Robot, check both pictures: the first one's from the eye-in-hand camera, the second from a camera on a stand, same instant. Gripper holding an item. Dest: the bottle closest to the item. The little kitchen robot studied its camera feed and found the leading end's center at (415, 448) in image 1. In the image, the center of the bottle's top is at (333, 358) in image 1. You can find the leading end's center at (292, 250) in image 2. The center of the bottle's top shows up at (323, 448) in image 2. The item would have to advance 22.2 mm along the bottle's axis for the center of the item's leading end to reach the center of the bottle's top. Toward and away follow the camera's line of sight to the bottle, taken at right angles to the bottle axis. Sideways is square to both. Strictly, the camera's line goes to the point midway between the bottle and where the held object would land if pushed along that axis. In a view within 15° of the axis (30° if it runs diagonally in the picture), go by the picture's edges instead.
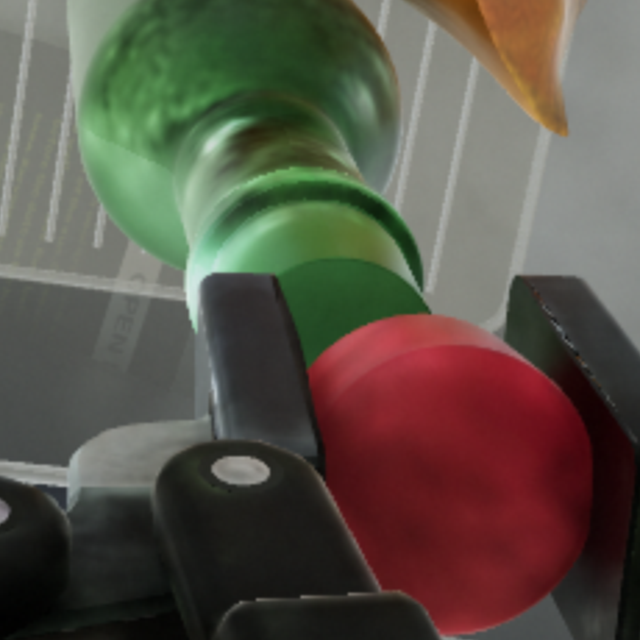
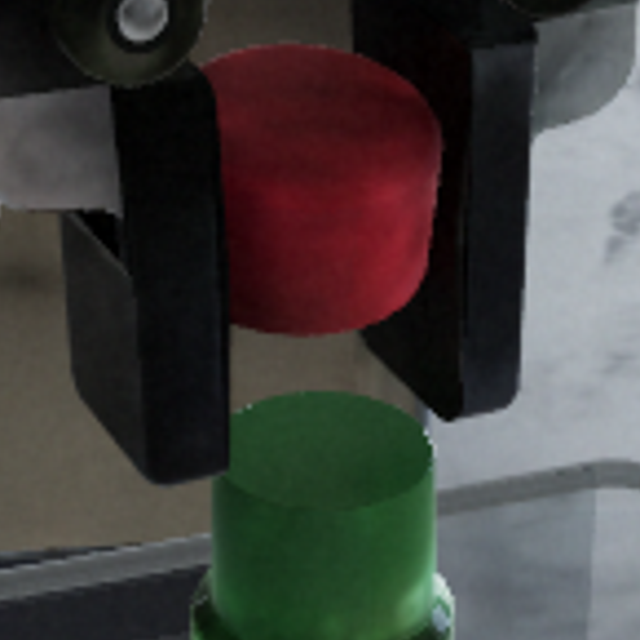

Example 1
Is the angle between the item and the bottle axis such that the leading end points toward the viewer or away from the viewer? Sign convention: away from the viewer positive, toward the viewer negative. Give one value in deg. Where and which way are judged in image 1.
9
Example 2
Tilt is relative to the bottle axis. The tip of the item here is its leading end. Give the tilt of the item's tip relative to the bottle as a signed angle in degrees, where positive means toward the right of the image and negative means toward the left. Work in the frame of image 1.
-5°
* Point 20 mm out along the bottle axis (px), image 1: (370, 447)
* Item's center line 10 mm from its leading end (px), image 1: (442, 482)
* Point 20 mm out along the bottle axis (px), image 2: (323, 259)
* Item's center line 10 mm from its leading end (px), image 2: (299, 157)
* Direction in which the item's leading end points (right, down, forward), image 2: [-0.16, 0.67, 0.72]
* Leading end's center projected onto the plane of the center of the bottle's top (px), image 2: (294, 461)
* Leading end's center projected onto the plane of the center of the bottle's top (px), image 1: (369, 348)
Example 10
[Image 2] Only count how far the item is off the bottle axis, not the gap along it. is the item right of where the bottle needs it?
no
